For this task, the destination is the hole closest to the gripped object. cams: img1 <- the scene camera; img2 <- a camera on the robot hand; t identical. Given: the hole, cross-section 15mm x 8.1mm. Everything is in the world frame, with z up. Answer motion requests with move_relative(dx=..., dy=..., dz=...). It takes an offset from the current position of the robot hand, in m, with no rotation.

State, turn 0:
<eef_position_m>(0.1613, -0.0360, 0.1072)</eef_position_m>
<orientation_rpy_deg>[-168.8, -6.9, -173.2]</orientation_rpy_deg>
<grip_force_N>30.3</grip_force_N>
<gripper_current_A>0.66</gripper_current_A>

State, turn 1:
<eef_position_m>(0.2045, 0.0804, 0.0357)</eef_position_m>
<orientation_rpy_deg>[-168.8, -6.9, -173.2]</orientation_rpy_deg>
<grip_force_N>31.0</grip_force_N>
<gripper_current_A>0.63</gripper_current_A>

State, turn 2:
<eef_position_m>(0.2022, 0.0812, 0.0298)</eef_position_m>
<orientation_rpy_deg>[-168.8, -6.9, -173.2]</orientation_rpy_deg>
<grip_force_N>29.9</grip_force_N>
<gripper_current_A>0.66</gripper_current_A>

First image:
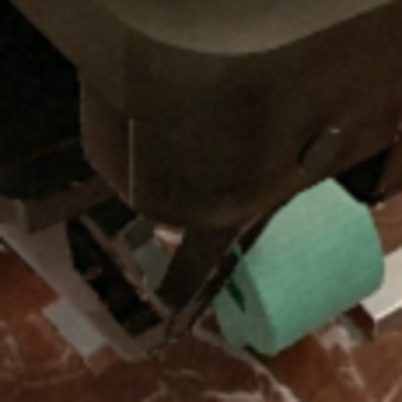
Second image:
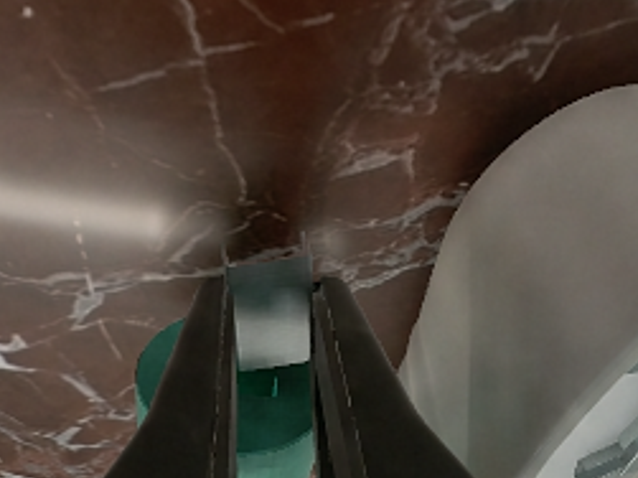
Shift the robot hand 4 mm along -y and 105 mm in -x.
move_relative(dx=-0.1050, dy=-0.0040, dz=0.0000)
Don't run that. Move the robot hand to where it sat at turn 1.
move_relative(dx=0.0023, dy=-0.0008, dz=0.0059)
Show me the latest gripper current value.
0.66 A
